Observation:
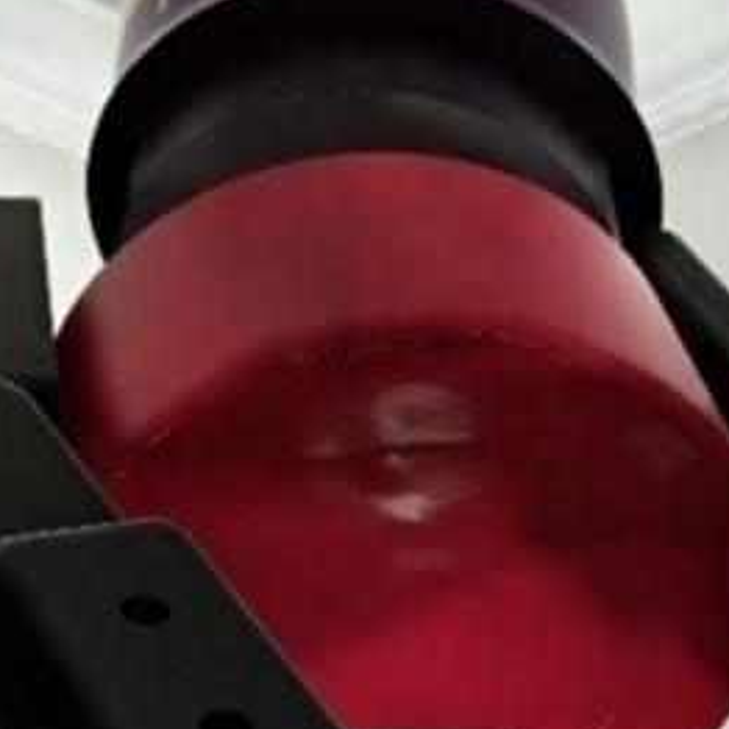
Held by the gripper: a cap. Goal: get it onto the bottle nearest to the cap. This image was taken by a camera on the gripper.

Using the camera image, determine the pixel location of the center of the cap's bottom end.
[352, 424]
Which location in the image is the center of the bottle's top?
[362, 294]
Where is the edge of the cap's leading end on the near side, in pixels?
[350, 150]
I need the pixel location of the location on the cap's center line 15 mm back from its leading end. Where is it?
[390, 560]
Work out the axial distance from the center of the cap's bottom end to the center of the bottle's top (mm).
15.1
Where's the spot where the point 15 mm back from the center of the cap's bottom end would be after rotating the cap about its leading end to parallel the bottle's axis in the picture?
[349, 576]
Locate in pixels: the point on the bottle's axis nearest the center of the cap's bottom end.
[360, 423]
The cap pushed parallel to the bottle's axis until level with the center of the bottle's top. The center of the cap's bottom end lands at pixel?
[355, 295]
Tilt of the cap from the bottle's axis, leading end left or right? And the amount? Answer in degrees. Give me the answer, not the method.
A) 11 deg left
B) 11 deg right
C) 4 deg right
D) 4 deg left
A
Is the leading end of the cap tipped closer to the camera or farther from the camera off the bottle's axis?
farther
